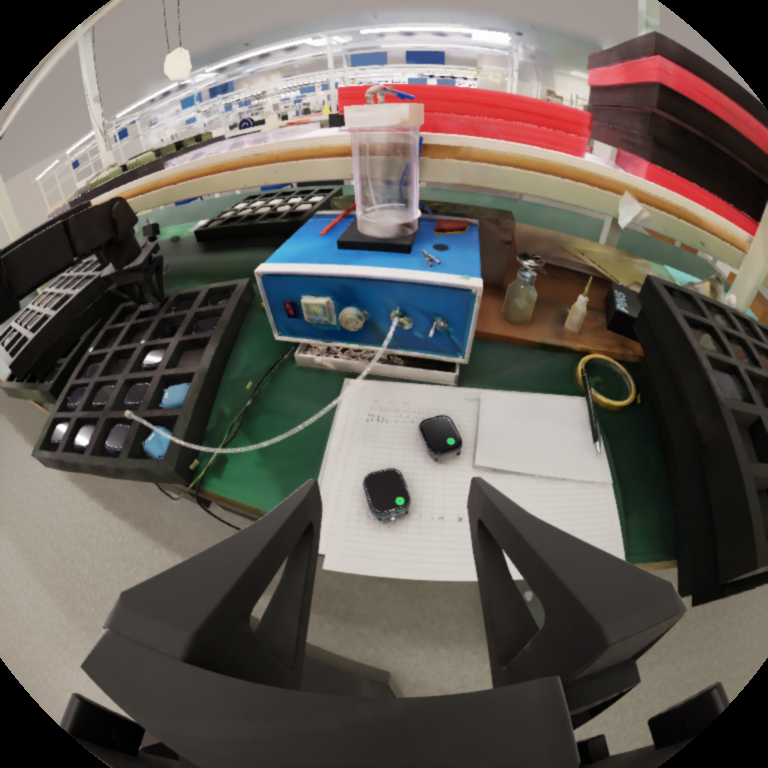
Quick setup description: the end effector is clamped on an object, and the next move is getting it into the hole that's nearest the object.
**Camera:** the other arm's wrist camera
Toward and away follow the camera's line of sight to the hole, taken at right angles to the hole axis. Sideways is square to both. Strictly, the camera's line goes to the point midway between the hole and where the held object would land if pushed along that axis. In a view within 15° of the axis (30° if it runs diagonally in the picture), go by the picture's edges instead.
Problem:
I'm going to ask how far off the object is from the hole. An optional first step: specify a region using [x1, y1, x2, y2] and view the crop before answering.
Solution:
[90, 260, 190, 360]
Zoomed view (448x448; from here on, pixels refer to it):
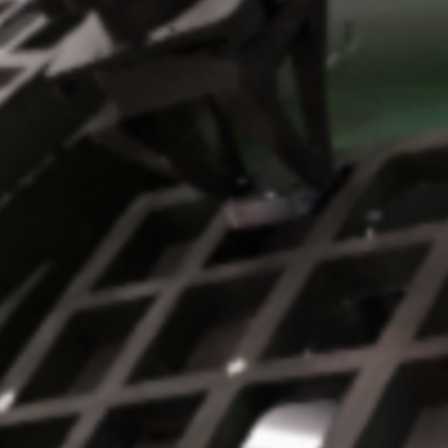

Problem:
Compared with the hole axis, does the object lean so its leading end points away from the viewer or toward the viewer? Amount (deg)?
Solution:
3.8° toward

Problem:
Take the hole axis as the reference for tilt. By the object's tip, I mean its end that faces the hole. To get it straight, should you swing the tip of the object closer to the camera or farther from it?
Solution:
farther

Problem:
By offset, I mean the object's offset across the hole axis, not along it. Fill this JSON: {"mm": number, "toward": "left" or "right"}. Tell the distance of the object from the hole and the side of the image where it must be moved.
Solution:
{"mm": 5.6, "toward": "left"}

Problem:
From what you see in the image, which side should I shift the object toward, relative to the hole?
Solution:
The left

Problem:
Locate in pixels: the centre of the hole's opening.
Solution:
(279, 214)

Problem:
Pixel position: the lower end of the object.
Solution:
(288, 205)

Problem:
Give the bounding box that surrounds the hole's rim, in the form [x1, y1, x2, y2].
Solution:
[197, 161, 361, 271]

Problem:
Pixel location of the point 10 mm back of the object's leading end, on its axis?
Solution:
(280, 184)

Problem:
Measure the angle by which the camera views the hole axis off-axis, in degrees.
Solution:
66.8

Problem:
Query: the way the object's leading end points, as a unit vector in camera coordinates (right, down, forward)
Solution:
[0.04, 0.72, 0.70]

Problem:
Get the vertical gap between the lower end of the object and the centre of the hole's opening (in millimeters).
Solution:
3.1

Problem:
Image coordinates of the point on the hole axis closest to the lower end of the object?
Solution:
(276, 208)

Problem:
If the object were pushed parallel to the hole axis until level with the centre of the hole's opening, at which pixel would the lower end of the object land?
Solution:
(292, 211)

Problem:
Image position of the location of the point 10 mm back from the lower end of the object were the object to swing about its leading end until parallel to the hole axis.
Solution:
(279, 185)
